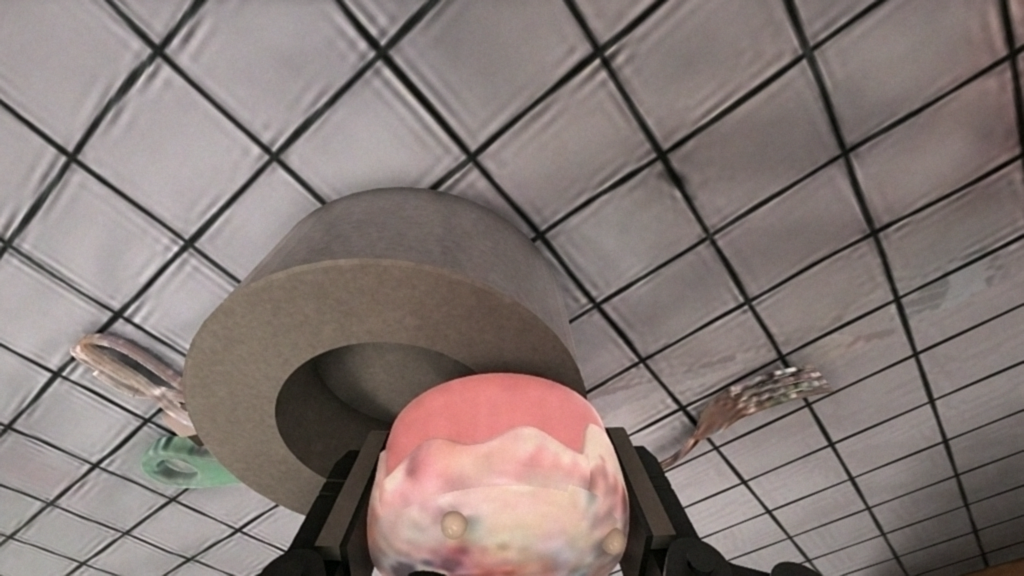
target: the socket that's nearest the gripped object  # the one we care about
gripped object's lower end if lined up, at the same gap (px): (392, 438)
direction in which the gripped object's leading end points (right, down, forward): [-0.04, -0.57, 0.82]
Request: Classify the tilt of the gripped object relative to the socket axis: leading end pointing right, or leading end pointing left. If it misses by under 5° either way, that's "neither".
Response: neither
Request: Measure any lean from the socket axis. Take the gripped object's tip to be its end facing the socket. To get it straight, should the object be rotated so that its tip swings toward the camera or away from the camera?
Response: Away from the camera
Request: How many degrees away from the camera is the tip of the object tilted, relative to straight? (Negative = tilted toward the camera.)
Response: -3°
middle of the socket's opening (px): (394, 430)
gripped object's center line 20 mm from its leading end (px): (499, 507)
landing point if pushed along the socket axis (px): (497, 434)
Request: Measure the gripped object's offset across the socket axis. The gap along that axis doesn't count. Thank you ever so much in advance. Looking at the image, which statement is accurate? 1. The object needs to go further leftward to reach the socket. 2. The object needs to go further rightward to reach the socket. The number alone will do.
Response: 1
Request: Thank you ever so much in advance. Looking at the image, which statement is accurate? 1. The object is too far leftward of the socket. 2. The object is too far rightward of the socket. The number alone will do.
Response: 2
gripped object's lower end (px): (498, 442)
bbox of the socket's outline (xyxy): [275, 341, 508, 497]
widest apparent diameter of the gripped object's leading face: 207 px
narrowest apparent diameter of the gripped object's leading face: 128 px
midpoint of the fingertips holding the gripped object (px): (498, 455)
